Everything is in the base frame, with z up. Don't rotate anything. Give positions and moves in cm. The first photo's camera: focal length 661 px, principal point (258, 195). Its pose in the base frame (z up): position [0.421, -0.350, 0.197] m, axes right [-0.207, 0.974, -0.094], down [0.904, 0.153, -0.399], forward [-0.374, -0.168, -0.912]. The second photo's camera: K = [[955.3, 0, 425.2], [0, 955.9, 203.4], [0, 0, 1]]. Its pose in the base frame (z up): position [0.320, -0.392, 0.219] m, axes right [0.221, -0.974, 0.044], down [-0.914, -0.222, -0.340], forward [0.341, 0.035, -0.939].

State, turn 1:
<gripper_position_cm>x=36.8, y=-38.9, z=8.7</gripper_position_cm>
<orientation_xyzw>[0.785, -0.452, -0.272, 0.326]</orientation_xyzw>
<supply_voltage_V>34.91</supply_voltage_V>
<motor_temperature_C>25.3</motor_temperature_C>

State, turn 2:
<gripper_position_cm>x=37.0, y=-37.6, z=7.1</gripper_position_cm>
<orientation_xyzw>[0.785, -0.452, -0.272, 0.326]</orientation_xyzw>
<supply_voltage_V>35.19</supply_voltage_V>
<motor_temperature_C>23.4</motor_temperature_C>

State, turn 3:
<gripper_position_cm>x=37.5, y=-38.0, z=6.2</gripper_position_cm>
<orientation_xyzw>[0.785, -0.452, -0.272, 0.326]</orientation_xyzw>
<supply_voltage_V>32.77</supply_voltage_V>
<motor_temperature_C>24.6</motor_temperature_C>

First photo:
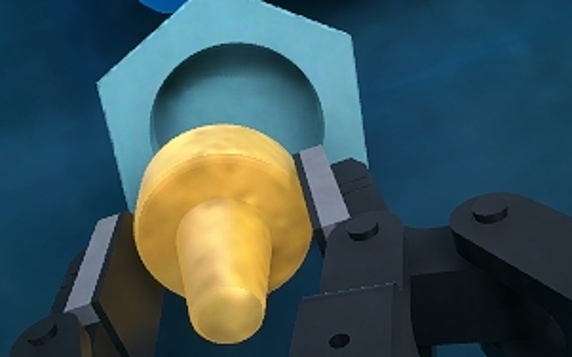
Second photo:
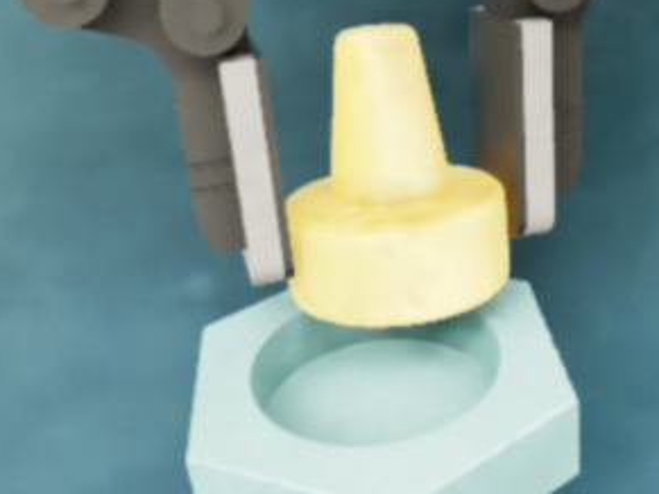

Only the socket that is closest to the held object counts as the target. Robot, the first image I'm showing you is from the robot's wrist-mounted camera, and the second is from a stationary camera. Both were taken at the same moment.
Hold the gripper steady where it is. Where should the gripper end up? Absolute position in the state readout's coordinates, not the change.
x=37.5, y=-38.0, z=6.2
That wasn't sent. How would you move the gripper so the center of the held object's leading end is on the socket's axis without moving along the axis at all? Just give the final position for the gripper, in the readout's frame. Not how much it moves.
x=36.3, y=-37.8, z=7.1
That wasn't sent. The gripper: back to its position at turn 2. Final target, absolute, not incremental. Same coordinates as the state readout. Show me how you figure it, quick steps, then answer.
Now at x=37.5, y=-38.0, z=6.2
Move by x=-0.5, y=0.4, z=0.9
x: 37.5 - 0.5 = 37.0
y: -38.0 + 0.4 = -37.6
z: 6.2 + 0.9 = 7.1
Answer: x=37.0, y=-37.6, z=7.1
